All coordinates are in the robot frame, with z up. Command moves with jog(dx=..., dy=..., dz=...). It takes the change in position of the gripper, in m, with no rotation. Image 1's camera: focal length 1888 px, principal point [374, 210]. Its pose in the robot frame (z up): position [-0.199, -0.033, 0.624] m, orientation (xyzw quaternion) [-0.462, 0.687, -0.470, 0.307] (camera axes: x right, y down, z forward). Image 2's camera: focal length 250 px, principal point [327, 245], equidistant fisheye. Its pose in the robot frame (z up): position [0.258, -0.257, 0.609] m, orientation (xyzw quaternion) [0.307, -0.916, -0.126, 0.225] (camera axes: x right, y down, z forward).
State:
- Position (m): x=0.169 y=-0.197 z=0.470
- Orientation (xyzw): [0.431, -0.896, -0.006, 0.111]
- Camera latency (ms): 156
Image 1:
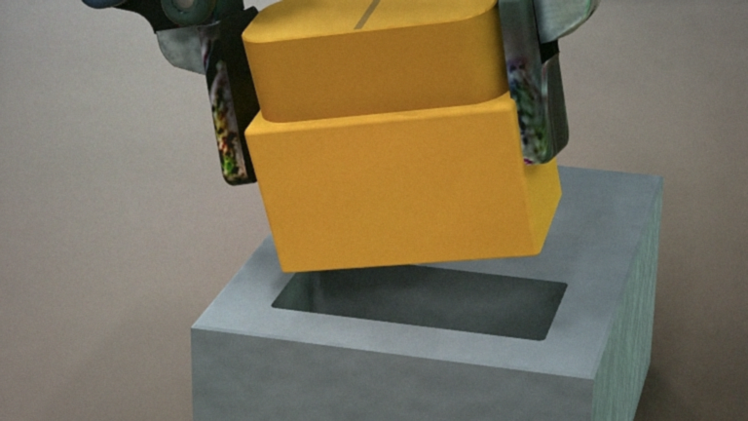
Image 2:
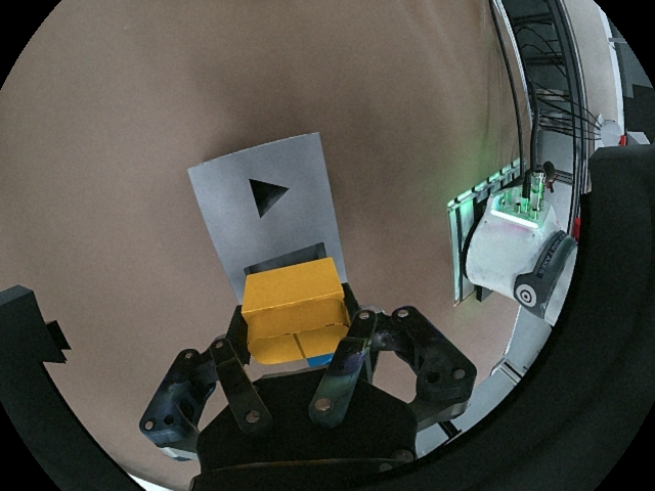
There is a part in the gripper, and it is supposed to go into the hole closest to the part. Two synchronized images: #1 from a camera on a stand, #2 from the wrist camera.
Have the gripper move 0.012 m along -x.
jog(dx=-0.012, dy=0.000, dz=0.000)
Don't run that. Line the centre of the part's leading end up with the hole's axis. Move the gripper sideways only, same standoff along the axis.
jog(dx=0.000, dy=0.000, dz=0.000)
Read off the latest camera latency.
156 ms
